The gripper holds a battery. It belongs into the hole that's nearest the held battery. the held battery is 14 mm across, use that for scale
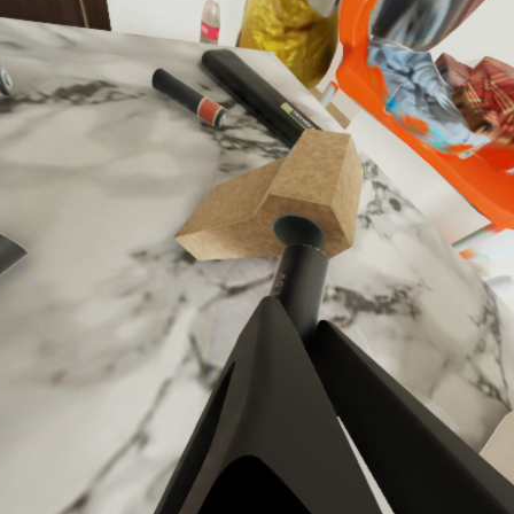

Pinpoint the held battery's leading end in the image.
(306, 256)
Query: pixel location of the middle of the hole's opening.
(297, 234)
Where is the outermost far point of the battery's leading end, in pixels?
(302, 265)
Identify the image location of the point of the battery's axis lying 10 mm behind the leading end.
(297, 288)
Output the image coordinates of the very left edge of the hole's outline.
(273, 226)
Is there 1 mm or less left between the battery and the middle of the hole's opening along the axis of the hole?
No
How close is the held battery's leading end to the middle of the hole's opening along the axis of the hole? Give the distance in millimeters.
5.6 mm
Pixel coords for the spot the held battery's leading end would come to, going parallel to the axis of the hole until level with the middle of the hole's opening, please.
(310, 241)
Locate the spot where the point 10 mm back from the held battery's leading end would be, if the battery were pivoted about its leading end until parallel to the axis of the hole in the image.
(297, 285)
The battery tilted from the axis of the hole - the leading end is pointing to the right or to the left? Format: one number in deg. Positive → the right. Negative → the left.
-2
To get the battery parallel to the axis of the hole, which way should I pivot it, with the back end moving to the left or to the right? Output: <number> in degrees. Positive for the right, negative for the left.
-2
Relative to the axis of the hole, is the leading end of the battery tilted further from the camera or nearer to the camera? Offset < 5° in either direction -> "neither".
Nearer
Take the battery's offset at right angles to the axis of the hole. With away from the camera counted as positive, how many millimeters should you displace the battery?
-1.4 mm
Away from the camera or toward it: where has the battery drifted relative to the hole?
Away from it
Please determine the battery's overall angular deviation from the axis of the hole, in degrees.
8°
